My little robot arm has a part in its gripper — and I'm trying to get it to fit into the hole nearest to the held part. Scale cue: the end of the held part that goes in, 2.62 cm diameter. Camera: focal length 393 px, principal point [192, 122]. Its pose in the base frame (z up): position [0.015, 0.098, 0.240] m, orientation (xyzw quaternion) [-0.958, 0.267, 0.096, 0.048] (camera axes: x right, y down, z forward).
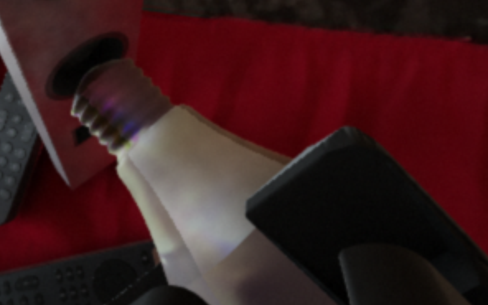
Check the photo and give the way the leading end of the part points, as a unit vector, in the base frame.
[-0.22, 0.97, 0.14]

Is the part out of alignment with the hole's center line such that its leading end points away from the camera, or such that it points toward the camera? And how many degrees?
7 degrees toward

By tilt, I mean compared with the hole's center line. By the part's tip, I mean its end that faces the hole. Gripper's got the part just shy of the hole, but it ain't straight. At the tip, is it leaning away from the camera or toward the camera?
Toward

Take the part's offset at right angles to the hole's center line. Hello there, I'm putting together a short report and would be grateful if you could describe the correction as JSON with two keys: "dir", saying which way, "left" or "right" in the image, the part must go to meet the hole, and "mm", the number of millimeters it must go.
{"dir": "right", "mm": 1}

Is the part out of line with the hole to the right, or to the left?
left

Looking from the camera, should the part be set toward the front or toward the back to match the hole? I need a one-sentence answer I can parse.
It should be set toward the back.

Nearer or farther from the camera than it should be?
nearer

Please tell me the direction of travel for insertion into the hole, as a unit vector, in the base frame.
[-0.16, 0.99, 0.00]

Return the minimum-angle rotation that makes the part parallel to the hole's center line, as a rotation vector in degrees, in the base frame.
[-8, -1, -3]

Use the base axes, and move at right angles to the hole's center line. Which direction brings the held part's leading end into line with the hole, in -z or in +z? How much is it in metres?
0.005 m -z
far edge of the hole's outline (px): [99, 80]
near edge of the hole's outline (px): [76, 51]
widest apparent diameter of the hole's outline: 84 px
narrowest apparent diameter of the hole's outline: 36 px
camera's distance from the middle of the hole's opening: 13.9 cm
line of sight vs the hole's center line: 65 degrees
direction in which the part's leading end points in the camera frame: [-0.70, -0.72, 0.03]
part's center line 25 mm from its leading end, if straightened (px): [137, 132]
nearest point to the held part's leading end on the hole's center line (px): [96, 77]
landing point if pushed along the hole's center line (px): [82, 64]
